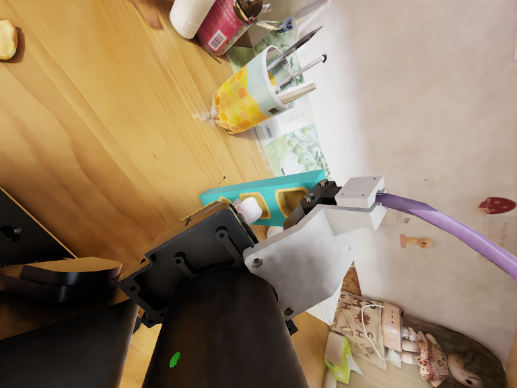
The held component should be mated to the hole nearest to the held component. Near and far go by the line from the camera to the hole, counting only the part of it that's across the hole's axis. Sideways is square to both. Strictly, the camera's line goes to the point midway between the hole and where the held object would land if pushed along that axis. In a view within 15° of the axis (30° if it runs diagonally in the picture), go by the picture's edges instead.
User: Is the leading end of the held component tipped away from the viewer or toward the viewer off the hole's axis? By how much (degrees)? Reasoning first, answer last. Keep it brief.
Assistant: If it were straight, the held component would be seen about 53° from end-on
It's seen about 58° from end-on
Its tail end leans 58 - 53 = 5° away from the viewer, so its leading end points toward the viewer
So: Toward, 5 degrees
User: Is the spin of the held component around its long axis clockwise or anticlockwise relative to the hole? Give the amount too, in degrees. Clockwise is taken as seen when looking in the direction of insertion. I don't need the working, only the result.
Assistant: Anticlockwise, 5 degrees
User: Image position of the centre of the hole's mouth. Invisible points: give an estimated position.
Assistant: [254, 206]
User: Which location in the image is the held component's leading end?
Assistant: [250, 205]
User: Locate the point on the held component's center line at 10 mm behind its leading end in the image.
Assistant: [245, 210]
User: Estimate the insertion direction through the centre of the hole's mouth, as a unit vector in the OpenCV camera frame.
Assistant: [0.55, -0.50, 0.67]
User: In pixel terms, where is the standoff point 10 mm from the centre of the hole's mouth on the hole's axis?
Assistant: [249, 210]
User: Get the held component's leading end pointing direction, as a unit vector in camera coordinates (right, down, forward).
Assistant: [0.58, -0.55, 0.60]
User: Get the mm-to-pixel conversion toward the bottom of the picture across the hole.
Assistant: 0.8
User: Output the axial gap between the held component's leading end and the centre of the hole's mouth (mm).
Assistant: 4.8 mm
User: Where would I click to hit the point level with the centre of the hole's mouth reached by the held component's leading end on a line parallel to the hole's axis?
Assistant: [252, 203]
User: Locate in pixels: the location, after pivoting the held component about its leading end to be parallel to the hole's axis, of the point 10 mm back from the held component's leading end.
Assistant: [245, 209]
